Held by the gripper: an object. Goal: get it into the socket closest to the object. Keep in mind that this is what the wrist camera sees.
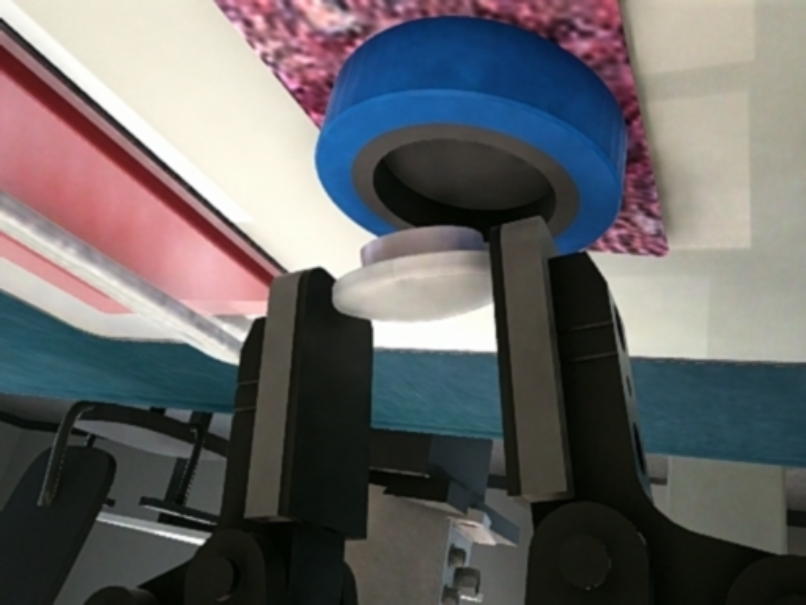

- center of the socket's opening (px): (462,196)
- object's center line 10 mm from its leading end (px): (429,308)
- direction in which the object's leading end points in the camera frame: [-0.12, -0.97, 0.20]
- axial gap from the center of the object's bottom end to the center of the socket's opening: 11.3 mm
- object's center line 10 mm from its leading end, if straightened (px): (409,303)
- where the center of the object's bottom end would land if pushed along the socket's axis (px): (434,184)
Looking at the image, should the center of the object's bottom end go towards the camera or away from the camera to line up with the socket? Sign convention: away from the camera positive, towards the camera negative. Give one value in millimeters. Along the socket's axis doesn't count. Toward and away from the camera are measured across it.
+1.8
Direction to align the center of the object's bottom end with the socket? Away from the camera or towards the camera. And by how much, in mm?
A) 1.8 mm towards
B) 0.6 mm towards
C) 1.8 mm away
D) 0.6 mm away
C
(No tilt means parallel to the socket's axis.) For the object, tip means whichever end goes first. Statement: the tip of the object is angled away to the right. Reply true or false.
false
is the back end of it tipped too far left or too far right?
right
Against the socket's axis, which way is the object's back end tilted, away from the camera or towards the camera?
away
